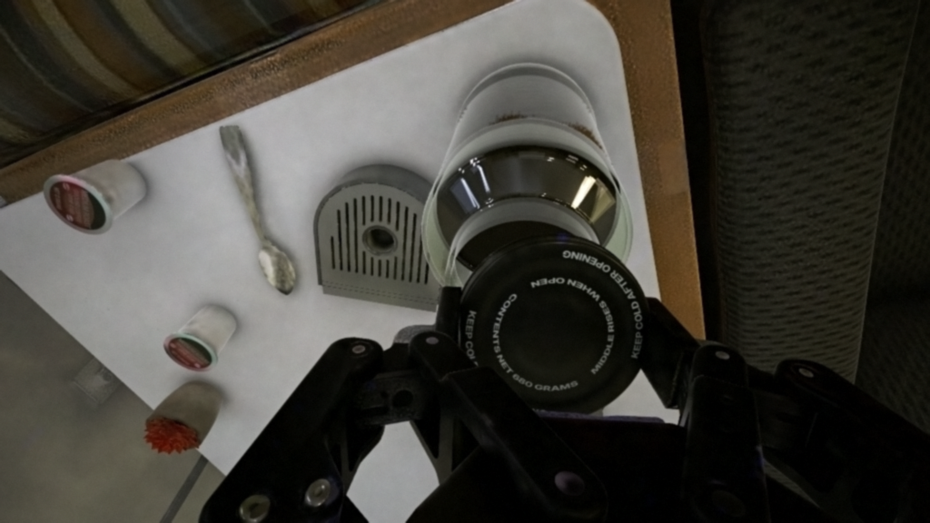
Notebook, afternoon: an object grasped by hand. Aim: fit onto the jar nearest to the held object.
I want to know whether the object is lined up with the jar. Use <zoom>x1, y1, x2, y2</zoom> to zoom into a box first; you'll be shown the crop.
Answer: <zoom>320, 120, 720, 520</zoom>
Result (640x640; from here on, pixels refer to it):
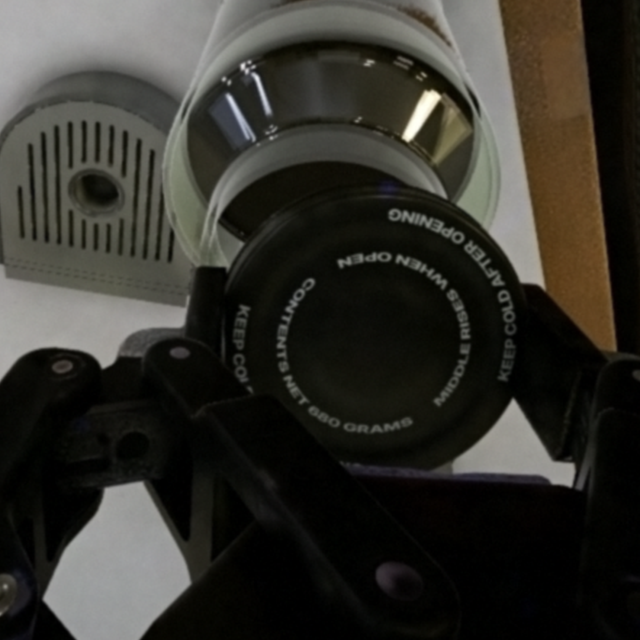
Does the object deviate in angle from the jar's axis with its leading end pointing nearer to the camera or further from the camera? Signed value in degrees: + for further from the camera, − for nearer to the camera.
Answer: 21
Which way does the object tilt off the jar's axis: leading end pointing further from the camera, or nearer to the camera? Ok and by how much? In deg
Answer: 21 degrees further
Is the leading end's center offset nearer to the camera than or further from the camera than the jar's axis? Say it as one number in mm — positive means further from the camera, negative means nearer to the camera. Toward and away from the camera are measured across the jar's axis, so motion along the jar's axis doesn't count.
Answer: 7.7
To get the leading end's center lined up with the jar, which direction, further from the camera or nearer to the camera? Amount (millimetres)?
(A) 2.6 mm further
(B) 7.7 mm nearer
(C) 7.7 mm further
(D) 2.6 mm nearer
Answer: B
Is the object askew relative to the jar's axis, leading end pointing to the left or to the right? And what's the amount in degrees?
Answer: 8 degrees left
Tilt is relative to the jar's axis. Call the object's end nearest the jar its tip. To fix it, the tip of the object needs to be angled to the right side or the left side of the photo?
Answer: It needs to be angled to the right side.
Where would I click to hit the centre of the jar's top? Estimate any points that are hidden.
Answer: (326, 265)
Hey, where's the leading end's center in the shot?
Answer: (365, 329)
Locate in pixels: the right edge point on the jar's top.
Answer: (460, 262)
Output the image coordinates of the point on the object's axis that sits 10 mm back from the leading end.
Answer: (374, 346)
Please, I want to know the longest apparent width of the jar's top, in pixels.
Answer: 258
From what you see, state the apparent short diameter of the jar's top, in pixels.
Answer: 204
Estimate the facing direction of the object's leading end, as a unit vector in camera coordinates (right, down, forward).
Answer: [0.00, -0.23, 0.97]
